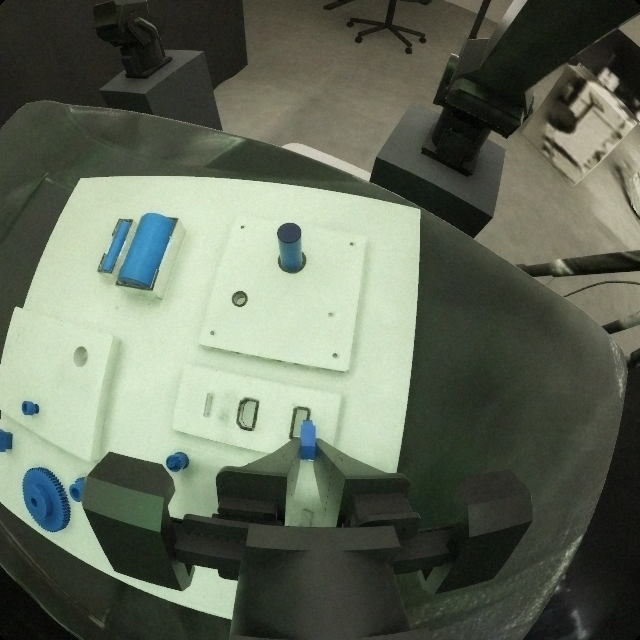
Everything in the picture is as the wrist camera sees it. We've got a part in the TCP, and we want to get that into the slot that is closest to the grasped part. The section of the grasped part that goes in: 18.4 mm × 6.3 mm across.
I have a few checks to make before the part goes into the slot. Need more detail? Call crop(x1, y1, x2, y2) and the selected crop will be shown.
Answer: crop(260, 380, 360, 480)
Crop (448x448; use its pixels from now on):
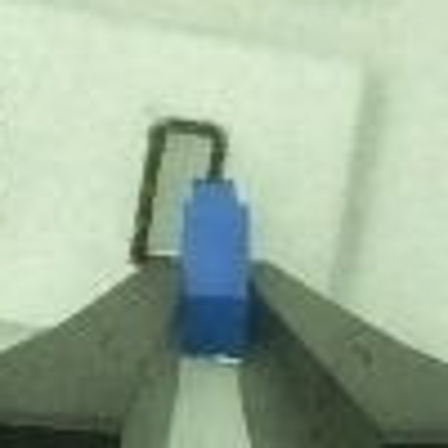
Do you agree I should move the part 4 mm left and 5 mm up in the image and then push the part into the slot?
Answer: No. Tilt the part's back end 23.0° up in the image, pivoting on its leading end. Twist it 5.4° clockwise, as seen from its back end. Then make that move, and push it straight in.
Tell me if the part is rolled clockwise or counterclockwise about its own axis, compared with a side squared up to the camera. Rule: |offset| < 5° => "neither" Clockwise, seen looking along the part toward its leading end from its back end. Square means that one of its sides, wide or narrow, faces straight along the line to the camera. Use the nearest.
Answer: Clockwise
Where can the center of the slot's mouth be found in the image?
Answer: (179, 196)
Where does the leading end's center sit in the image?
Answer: (208, 233)
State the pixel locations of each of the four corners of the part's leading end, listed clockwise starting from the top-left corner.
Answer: (192, 177), (235, 180), (224, 287), (183, 284)
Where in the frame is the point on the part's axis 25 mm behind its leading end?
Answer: (213, 320)
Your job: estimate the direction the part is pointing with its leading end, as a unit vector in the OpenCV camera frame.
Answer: [-0.07, -0.13, 0.99]
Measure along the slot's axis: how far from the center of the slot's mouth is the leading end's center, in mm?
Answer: Unclear when looking along the axis: probably 0 to 10 mm. A look from the side would help.
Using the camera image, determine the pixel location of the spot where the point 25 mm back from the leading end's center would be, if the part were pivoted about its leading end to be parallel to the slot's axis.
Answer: (210, 250)
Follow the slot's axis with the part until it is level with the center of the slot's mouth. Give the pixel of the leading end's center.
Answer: (208, 231)
